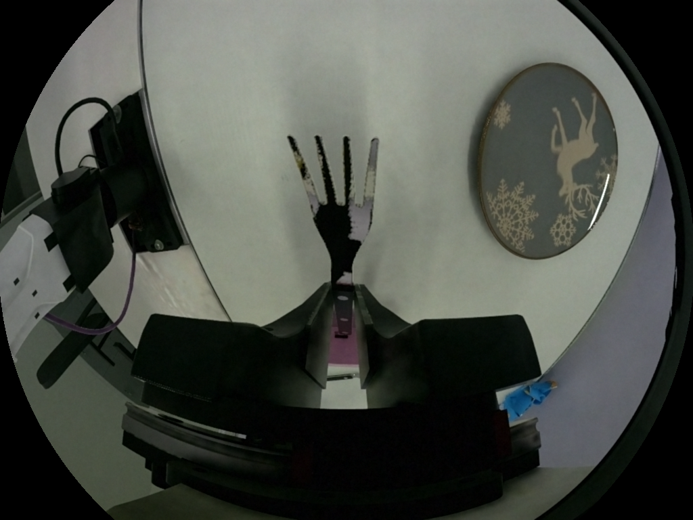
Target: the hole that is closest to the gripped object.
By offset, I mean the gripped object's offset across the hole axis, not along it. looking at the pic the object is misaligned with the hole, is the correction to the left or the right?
to the left
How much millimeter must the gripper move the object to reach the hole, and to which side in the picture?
4.7 mm to the left
